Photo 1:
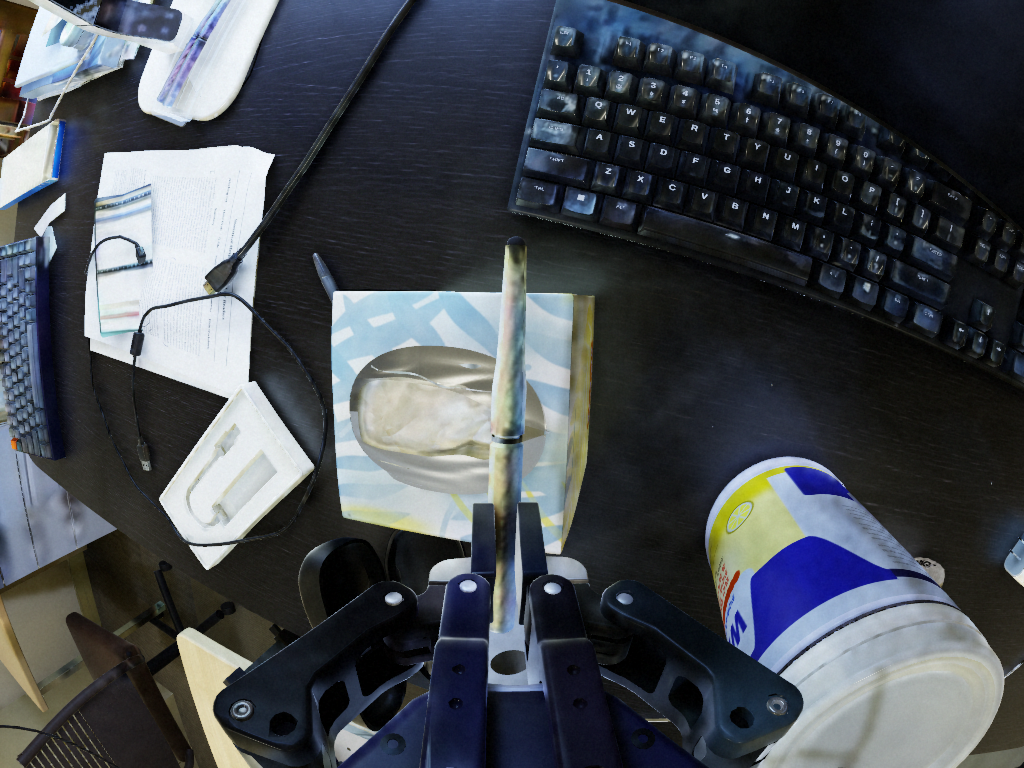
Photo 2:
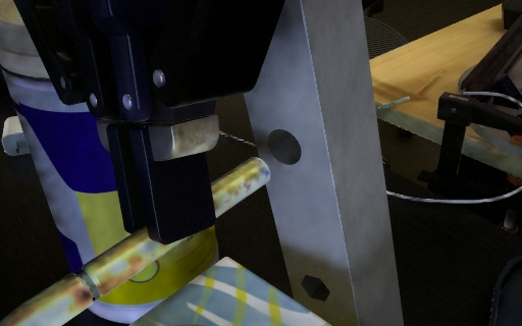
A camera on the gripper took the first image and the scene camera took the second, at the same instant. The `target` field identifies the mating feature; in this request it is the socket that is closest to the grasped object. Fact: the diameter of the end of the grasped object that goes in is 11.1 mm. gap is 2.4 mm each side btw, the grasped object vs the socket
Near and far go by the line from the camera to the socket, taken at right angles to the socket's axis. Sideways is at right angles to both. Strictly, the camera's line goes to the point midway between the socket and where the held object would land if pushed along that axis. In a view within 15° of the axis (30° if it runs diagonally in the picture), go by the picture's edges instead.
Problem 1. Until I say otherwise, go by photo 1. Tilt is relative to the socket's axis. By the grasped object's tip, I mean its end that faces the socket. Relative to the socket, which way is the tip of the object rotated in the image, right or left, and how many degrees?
Left, 10 degrees

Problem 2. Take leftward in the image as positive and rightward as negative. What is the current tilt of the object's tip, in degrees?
10°

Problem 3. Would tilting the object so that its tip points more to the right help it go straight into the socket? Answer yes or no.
yes

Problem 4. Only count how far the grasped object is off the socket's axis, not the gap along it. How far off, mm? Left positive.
1.7 mm
